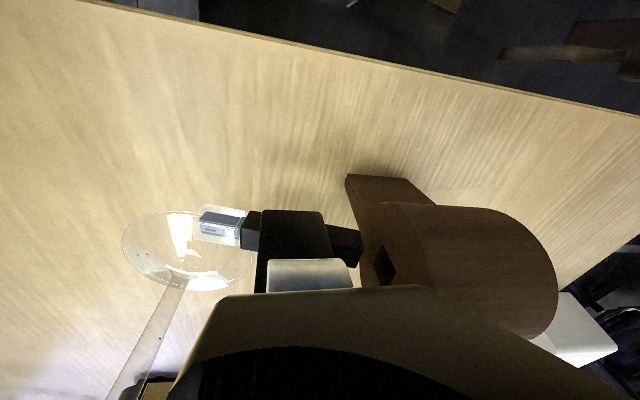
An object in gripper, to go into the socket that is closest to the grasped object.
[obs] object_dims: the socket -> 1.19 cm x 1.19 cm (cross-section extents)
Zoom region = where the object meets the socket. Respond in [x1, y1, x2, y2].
[290, 180, 430, 320]
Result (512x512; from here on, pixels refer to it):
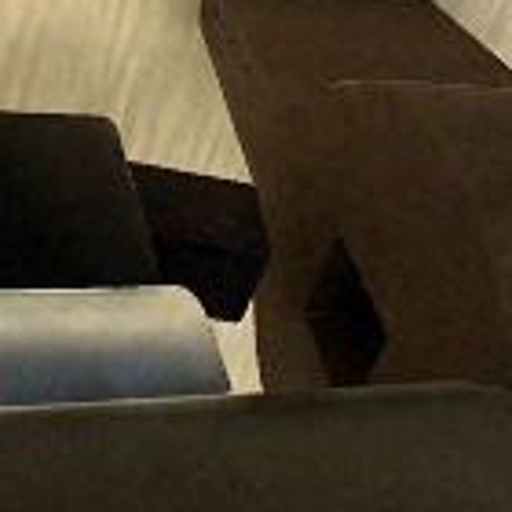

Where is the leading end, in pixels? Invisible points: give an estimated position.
(251, 253)

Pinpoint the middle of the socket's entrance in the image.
(341, 322)

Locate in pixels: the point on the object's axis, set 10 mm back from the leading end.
(160, 237)

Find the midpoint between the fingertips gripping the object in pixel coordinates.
(1, 192)

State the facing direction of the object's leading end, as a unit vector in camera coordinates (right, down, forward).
[0.98, 0.19, 0.07]

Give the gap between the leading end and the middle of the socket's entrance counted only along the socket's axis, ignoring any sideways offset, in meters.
0.0052

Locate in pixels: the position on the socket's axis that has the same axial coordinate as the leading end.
(289, 322)

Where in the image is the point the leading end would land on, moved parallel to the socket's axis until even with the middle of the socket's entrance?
(296, 254)

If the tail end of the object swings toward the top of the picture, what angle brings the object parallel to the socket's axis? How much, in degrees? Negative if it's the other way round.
-8.5

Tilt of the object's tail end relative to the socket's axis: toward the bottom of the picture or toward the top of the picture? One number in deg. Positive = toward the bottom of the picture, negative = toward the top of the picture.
-8.5

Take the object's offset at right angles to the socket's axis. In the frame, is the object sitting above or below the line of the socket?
Above

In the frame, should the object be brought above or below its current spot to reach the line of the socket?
Below

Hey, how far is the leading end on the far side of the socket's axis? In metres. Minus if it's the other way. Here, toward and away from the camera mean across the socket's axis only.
0.0090
